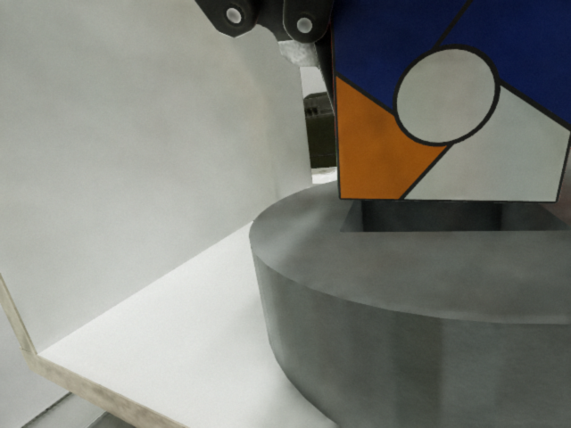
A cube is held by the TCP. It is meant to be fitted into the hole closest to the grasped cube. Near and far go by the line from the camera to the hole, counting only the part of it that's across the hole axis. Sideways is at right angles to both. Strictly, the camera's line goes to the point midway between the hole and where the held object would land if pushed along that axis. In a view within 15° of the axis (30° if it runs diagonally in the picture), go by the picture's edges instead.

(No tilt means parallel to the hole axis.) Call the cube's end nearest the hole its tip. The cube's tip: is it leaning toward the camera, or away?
away

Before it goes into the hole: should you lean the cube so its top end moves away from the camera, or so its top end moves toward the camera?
away

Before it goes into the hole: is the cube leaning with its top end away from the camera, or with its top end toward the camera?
toward

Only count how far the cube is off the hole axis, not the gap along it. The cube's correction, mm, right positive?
0.8 mm

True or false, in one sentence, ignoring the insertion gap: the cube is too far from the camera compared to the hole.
True, it is too far from the camera.

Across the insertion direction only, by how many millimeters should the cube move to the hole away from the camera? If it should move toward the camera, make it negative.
-3.3 mm

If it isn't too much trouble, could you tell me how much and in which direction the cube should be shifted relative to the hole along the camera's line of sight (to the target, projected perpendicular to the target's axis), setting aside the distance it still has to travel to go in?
3.3 mm toward the camera

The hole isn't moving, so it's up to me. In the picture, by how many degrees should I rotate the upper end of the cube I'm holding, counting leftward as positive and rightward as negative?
3.5°

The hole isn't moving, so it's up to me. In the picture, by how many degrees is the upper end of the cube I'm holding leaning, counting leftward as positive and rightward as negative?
-3.5°
